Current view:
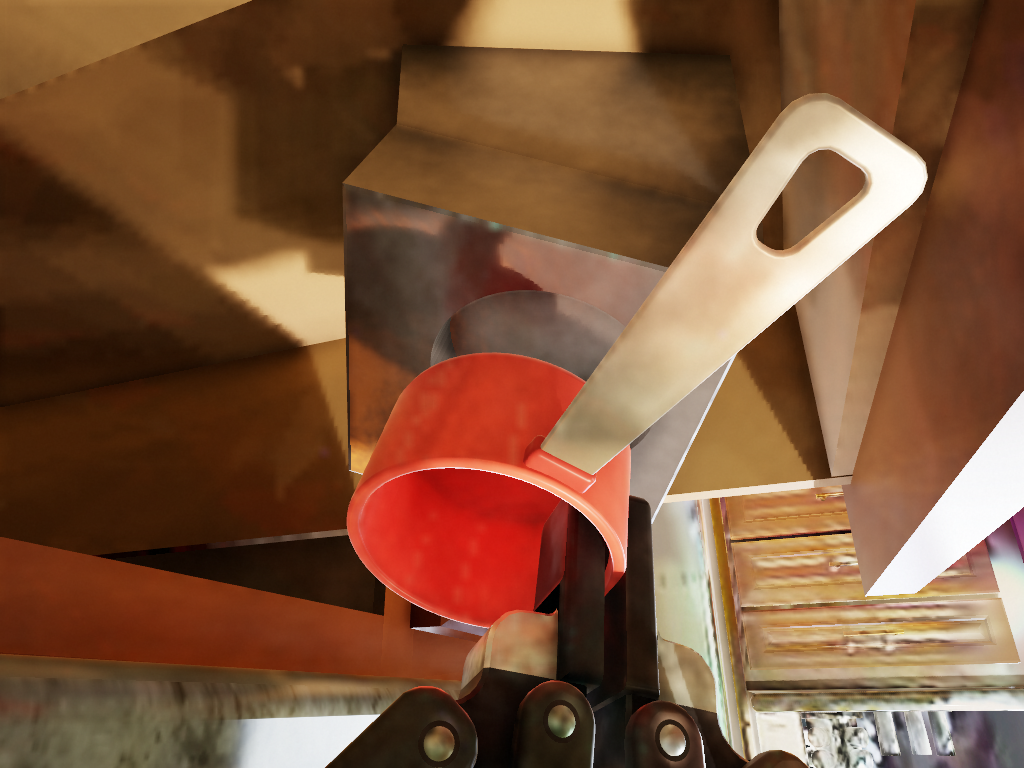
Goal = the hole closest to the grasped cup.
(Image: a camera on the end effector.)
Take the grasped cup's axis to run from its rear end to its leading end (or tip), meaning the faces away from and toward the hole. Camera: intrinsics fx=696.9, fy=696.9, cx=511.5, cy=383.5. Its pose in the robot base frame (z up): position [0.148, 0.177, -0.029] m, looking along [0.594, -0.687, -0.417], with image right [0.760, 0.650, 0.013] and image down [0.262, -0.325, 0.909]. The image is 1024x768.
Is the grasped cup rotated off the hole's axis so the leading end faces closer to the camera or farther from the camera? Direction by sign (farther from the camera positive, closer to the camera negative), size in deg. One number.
1

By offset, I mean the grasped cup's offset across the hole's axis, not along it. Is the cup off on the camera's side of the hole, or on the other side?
the camera's side

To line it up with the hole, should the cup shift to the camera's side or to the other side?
the other side

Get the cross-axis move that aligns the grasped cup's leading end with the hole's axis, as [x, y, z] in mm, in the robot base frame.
[4.5, -1.8, 2.5]

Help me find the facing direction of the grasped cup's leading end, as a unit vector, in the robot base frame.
[0.40, -0.18, -0.90]

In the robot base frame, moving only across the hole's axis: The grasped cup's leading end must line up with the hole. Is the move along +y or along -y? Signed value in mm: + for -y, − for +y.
1.8

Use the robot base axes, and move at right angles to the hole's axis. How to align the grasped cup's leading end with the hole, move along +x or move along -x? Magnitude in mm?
4.5 mm +x

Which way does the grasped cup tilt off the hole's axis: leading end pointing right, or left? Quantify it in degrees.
3° left

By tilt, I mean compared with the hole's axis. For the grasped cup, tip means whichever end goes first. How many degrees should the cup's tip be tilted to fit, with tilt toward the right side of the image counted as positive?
3°

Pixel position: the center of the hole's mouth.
[541, 388]

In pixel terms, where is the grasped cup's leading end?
[511, 437]

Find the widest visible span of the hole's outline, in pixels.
235

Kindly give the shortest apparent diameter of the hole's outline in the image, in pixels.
171

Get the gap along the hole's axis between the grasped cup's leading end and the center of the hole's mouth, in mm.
22.6

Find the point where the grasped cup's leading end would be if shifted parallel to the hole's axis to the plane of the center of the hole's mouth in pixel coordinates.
[533, 372]

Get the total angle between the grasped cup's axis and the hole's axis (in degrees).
3
